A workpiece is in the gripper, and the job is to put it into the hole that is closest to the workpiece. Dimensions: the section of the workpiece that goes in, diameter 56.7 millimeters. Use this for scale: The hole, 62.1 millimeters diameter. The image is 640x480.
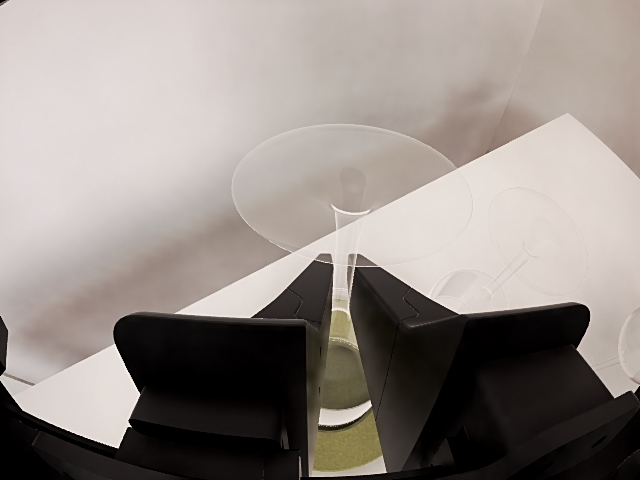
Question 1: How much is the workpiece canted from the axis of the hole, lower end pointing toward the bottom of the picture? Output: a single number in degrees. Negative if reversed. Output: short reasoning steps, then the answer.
Lower end at (330, 380)
50 mm back along its center line: (334, 340)
If it were straight, that would be at (331, 366)
The difference has a component of 26.7 px toward the top of the picture
At about 2.34 px/mm, that's 26.7 / 2.34 = 11.4 mm
Its top leans asin(11.4 / 50) = 13° that way, so its lower end points toward the bottom of the picture
Answer: 13
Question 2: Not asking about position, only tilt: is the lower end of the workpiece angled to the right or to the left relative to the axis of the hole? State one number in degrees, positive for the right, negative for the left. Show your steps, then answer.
Lower end at (330, 380)
50 mm back along its center line: (334, 340)
If it were straight, that would be at (331, 366)
The difference has a component of 3.7 px to the right
At about 2.44 px/mm, that's 3.7 / 2.44 = 1.5 mm
Its top leans asin(1.5 / 50) = 2° that way, so its lower end points to the left
Answer: -2
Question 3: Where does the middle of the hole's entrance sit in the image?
(329, 382)
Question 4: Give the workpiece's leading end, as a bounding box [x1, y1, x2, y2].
[281, 339, 377, 426]
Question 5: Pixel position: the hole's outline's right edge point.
(380, 380)
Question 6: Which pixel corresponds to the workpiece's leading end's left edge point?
(281, 379)
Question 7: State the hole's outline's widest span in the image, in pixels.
103 px
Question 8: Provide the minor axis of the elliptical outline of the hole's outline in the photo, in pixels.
98 px
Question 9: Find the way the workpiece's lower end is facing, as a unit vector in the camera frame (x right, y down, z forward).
[-0.01, 0.72, 0.70]
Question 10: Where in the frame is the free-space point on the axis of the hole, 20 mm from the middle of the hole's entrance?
(330, 378)
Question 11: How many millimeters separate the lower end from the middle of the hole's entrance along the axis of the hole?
Can't tell exactly when looking along the axis: roughly 11 to 31 mm. A look from the side would settle it.
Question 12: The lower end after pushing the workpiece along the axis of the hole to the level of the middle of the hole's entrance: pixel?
(329, 383)
